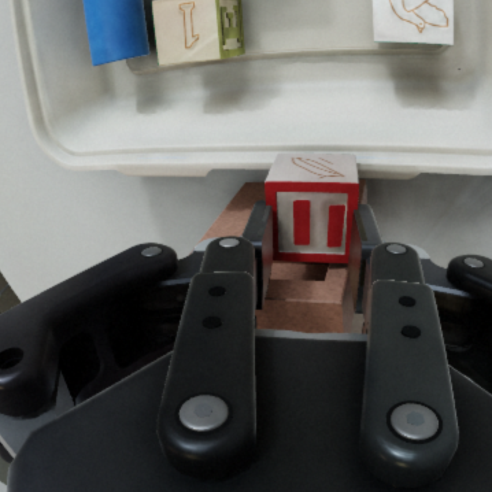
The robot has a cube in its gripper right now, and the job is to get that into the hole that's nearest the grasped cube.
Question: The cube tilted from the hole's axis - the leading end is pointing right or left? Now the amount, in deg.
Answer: 6° left
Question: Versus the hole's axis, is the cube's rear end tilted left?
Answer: No
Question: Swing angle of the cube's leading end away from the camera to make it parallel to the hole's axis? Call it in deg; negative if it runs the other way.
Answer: 1
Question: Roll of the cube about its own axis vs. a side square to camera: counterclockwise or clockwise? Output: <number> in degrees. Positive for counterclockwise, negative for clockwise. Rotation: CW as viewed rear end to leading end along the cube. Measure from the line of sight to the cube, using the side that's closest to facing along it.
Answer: -3
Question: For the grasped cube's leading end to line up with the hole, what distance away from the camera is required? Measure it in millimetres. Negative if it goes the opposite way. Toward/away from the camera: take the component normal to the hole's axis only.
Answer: 0.8
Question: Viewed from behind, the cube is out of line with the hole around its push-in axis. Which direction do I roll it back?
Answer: Clockwise
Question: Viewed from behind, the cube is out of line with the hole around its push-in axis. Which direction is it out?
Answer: Counterclockwise
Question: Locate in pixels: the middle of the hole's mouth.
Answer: (287, 251)
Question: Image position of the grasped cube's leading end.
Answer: (314, 240)
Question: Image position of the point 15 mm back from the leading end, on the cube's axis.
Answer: (314, 204)
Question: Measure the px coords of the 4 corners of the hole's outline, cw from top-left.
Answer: (258, 228), (338, 229), (324, 281), (229, 277)
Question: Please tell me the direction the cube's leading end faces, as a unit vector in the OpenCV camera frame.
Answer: [0.04, 0.85, 0.53]
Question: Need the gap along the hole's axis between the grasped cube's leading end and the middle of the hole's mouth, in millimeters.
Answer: 3.7
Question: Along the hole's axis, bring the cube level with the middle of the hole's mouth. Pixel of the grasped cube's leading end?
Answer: (315, 249)
